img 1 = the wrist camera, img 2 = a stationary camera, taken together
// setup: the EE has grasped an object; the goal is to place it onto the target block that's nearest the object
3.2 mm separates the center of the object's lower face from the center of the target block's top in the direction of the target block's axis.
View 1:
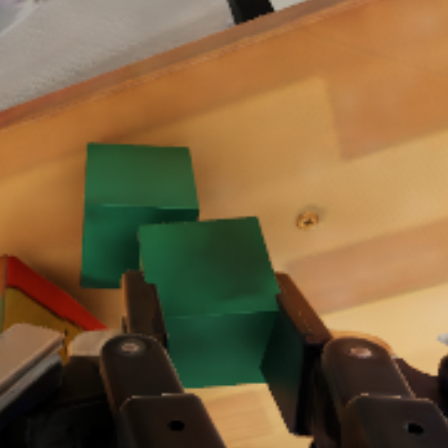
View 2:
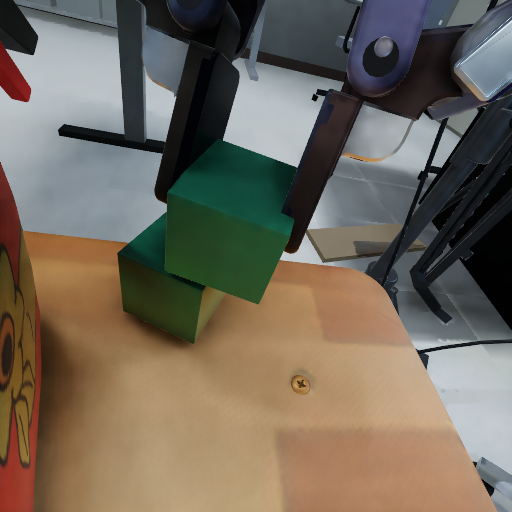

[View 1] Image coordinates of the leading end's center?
[196, 259]
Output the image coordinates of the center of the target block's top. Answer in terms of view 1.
[137, 251]
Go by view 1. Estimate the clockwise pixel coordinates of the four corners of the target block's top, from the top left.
[83, 203], [201, 209], [186, 293], [79, 289]
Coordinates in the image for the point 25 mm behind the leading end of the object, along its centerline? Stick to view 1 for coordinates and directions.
[211, 339]
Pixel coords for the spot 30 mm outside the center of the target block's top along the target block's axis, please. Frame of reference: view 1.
[142, 337]
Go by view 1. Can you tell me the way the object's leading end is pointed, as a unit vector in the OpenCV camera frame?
[-0.04, -0.71, 0.71]
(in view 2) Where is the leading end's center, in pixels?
[227, 254]
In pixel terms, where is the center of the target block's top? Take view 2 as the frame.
[183, 244]
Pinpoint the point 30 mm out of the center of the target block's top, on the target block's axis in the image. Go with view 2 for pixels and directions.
[191, 161]
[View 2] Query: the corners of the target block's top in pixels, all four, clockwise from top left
[115, 252], [168, 208], [240, 238], [202, 291]
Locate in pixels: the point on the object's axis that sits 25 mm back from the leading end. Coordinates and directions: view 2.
[242, 193]
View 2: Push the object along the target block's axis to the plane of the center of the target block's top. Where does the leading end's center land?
[225, 261]
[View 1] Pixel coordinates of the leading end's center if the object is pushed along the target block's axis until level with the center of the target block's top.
[195, 251]
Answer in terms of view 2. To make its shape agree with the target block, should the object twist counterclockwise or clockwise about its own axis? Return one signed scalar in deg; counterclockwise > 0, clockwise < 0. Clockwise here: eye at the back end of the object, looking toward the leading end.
-7
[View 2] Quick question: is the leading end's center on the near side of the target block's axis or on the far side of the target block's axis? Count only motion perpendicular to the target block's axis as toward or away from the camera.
near side
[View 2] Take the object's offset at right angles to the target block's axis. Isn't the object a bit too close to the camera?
Yes
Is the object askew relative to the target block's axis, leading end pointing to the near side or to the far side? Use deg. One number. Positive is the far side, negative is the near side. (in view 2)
7
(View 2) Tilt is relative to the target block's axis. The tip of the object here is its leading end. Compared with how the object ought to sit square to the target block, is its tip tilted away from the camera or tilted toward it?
Away from the camera
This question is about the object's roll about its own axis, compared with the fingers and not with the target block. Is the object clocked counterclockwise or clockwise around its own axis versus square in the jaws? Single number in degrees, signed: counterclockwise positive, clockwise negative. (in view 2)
6
